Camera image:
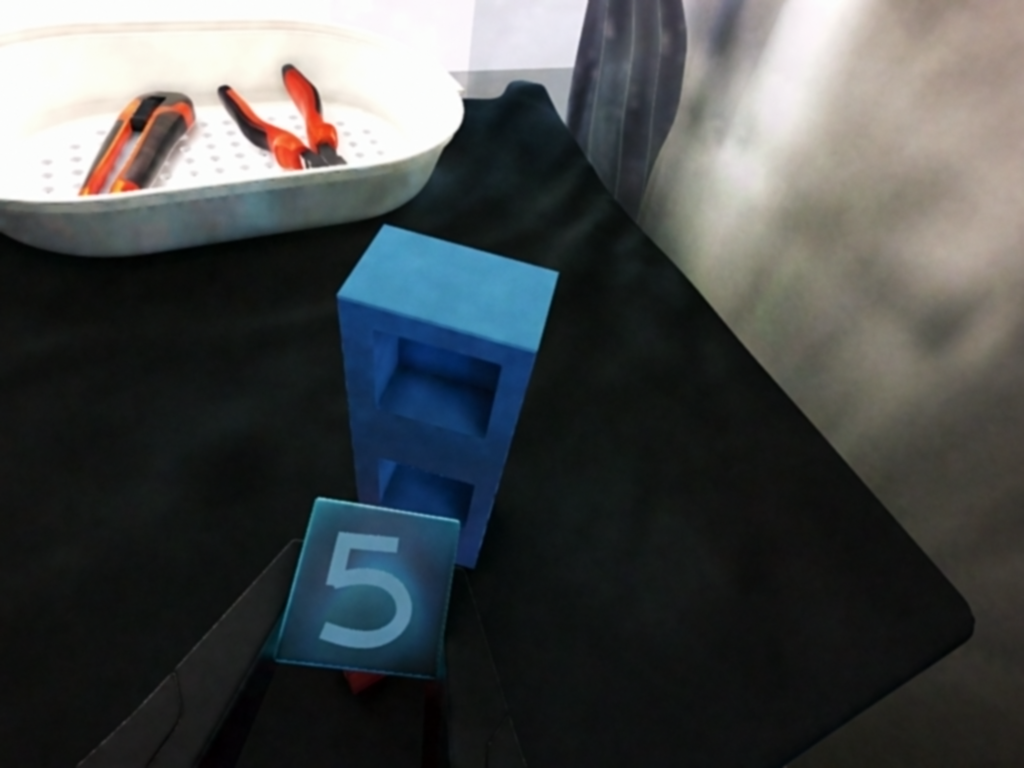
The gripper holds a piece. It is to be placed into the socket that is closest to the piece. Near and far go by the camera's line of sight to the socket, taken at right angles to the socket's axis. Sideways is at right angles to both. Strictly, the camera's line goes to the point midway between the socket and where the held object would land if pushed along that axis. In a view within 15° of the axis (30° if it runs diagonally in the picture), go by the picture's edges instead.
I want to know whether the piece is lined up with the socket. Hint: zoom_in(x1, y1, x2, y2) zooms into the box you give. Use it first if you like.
zoom_in(210, 200, 740, 730)
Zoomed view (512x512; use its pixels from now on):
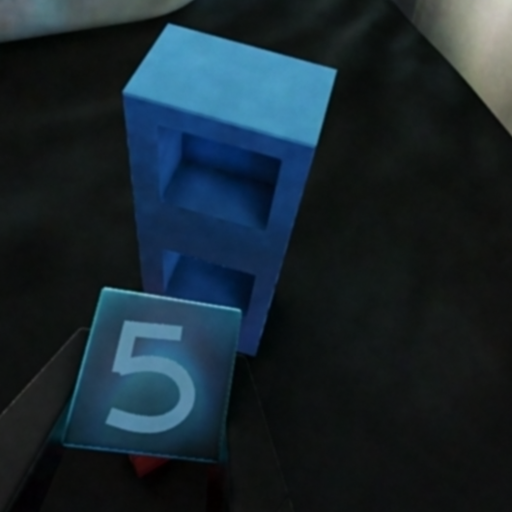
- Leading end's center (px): [170, 310]
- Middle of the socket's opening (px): [215, 182]
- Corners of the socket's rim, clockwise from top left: [156, 124], [281, 159], [265, 231], [160, 201]
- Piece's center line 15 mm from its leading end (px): [156, 376]
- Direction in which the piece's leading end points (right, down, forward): [0.11, -0.90, 0.43]
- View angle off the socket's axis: 53°
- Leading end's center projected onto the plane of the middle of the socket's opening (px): [216, 197]
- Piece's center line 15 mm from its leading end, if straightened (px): [145, 371]

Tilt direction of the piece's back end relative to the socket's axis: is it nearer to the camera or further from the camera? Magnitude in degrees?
13° further

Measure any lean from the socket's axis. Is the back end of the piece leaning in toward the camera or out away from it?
away

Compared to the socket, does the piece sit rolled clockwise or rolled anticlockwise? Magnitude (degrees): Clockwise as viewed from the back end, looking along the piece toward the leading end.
8° clockwise

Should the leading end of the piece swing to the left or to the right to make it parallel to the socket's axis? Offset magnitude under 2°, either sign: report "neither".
Right

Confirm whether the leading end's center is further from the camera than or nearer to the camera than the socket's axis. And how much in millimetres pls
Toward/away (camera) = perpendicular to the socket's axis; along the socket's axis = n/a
6.5 mm further
